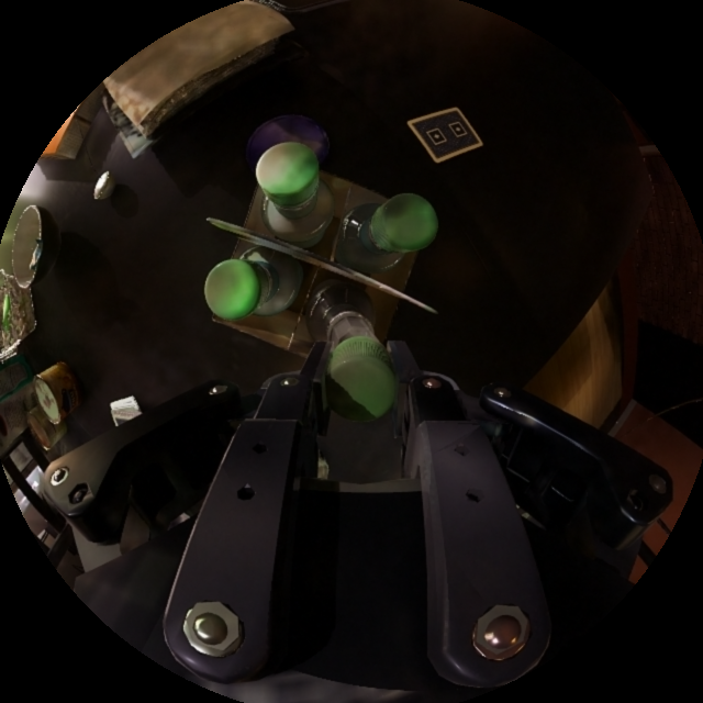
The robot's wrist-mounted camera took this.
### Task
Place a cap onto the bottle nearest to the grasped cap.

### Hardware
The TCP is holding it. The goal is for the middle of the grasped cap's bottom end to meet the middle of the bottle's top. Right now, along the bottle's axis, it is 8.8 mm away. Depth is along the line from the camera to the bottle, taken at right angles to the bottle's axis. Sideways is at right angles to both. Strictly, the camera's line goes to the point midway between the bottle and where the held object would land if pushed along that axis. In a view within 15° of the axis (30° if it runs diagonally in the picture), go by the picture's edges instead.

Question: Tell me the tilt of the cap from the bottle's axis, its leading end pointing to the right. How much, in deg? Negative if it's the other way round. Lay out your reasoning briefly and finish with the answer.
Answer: Leading end at (360, 365)
20 mm back along its center line: (360, 388)
If it were straight, that would be at (371, 387)
The difference has a component of 9.7 px to the left
At about 2.98 px/mm, that's 9.7 / 2.98 = 3.3 mm
Its back end leans asin(3.3 / 20) = 9° that way, so its leading end points to the right
Answer: +9
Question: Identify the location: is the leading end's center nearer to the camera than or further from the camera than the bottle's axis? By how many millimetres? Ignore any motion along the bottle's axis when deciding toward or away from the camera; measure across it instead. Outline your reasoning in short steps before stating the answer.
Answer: Leading end at (360, 365), bottle at (357, 348)
Gap along the axis ≈ 8.8 mm
Pushed straight on, it lands at (357, 357)
Its miss has a component of 8.4 px further from the camera
Scale that way ≈ 2.13 px/mm
Offset = 8.4 / 2.13 = 3.9 mm
Answer: Further, 3.9 mm
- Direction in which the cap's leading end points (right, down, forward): [0.03, -0.34, 0.94]
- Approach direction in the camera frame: [-0.14, -0.33, 0.94]
